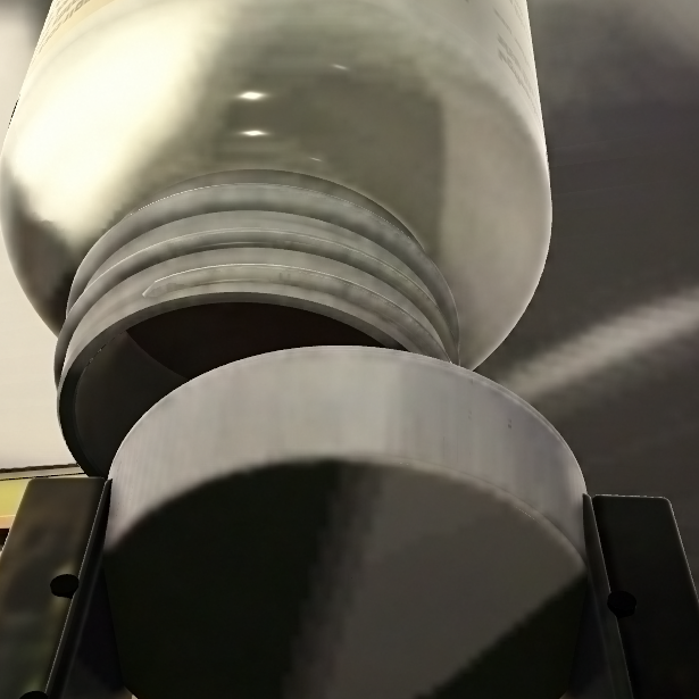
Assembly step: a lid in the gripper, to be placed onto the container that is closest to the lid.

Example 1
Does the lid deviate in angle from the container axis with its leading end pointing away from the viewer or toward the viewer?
away

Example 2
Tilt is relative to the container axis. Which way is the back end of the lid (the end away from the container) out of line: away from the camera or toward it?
Toward it
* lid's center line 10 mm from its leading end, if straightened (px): (342,623)

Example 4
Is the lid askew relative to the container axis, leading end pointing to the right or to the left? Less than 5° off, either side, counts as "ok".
ok
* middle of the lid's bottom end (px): (346,519)
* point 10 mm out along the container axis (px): (243,522)
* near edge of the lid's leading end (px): (365,343)
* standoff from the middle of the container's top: 9.3 mm
